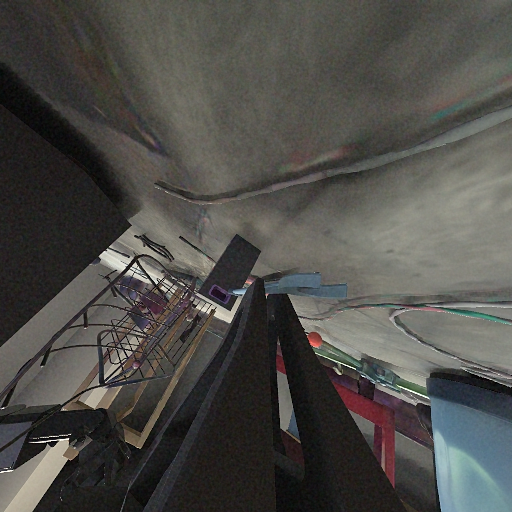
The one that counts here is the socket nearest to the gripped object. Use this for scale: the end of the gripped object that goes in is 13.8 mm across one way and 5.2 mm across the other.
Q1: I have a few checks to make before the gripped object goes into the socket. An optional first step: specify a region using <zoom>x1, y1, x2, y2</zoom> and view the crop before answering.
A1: <zoom>190, 250, 290, 350</zoom>
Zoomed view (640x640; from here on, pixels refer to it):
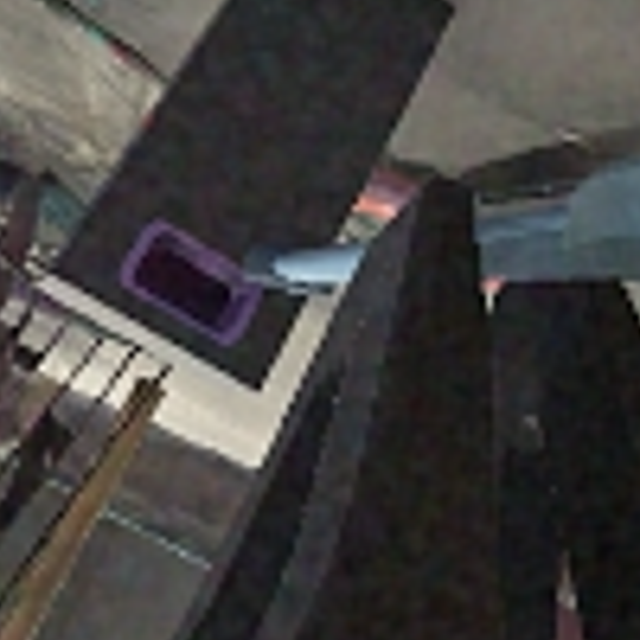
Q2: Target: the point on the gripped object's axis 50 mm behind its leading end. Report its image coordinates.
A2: (380, 262)
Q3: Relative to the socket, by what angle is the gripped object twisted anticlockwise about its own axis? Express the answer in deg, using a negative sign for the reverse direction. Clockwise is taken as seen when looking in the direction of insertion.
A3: 16
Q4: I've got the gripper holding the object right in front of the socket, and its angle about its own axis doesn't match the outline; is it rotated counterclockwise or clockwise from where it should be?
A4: It's rotated 16° counterclockwise from where it should be.
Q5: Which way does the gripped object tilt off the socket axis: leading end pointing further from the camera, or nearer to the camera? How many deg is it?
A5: Further, 6 degrees
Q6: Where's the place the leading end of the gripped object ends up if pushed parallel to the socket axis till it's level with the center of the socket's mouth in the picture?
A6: (253, 279)
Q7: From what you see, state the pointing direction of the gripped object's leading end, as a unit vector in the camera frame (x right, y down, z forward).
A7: [-0.34, 0.23, 0.91]
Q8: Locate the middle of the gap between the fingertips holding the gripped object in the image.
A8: (483, 236)
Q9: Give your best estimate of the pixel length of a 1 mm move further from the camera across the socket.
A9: 6.2
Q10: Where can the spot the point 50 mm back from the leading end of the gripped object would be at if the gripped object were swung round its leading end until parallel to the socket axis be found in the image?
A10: (421, 231)
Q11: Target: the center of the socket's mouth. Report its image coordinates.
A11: (193, 282)
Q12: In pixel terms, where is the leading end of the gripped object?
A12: (281, 271)
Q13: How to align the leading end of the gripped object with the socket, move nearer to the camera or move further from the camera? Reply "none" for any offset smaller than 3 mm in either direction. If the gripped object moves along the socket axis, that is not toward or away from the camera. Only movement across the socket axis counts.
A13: Nearer
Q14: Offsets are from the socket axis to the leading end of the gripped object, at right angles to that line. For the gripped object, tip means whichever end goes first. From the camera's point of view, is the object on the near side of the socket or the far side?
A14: The far side.
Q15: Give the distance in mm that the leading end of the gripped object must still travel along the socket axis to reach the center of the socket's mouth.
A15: Unclear from nearly end-on: roughly 3 to 21 mm. A side view would settle it.
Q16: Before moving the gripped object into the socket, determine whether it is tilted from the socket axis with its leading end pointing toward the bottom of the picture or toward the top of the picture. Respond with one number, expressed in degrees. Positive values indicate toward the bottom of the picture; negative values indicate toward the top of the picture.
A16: -2
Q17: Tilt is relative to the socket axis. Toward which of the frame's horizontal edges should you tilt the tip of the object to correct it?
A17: Toward the bottom edge
